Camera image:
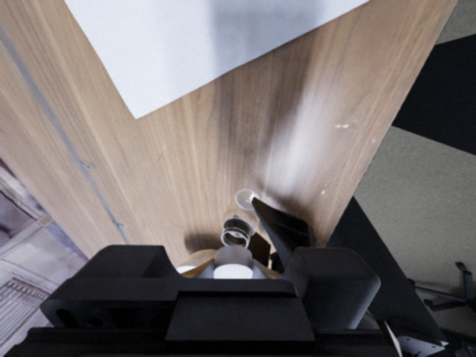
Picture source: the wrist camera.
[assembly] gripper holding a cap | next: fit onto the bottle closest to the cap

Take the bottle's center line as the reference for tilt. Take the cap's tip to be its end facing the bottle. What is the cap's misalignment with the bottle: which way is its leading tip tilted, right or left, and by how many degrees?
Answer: Left, 15 degrees
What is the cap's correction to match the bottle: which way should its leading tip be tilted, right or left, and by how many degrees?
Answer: Right, 15 degrees
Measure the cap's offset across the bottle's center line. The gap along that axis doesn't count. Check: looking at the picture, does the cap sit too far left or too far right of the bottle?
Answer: Too far right
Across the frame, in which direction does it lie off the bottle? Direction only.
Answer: right
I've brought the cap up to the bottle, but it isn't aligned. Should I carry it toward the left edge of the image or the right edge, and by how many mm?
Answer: The left edge, 4 mm
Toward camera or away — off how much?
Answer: 8 mm toward the camera.
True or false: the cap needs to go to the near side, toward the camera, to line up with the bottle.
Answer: False
